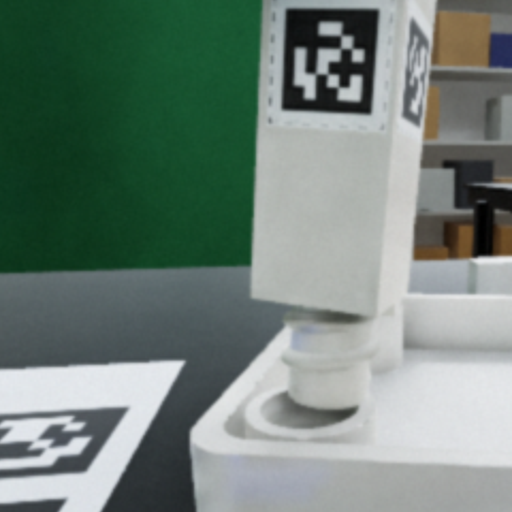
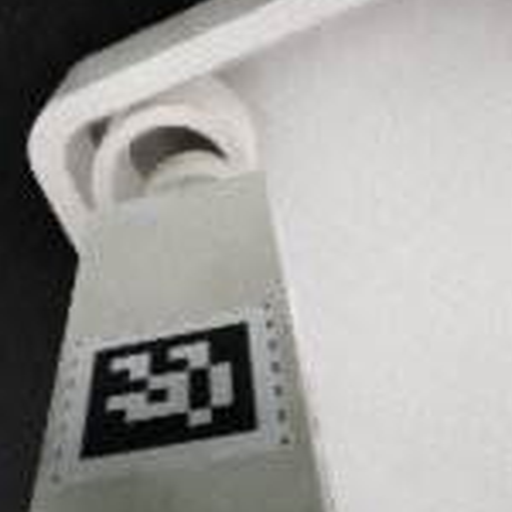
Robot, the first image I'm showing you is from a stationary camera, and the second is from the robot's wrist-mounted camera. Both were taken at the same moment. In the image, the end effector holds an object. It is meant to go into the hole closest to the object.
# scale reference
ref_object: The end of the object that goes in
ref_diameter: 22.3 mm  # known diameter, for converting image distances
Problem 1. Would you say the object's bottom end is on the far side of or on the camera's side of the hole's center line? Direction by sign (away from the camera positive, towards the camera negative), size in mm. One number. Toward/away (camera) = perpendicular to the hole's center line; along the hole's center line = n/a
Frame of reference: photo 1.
2.7
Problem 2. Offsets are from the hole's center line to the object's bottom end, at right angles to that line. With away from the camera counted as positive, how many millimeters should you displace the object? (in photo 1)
-2.7 mm
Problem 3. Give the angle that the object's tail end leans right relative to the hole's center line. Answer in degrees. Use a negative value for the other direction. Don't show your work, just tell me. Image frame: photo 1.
5
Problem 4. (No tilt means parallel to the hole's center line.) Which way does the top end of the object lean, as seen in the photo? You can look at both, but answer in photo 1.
Right
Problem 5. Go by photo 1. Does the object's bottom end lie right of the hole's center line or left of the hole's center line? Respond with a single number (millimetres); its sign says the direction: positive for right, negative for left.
4.4
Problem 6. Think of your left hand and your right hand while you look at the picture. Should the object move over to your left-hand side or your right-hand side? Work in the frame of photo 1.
It should move over to the left-hand side.
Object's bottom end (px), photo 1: (327, 395)
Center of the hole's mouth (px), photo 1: (310, 405)
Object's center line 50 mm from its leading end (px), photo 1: (341, 196)
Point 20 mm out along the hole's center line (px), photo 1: (307, 328)
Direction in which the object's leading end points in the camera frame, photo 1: [-0.09, 0.98, 0.20]
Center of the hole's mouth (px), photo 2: (171, 184)
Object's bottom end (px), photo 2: (195, 196)
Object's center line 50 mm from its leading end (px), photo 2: (198, 348)
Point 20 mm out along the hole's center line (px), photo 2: (161, 227)
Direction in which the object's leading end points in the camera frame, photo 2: [0.08, -0.56, 0.82]
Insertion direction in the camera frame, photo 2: [0.16, -0.51, 0.85]
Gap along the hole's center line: 1.4 mm
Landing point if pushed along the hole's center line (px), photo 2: (195, 193)
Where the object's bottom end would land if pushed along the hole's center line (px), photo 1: (327, 400)
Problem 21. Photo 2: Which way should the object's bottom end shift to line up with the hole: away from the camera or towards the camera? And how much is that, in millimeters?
Towards, 1.1 mm
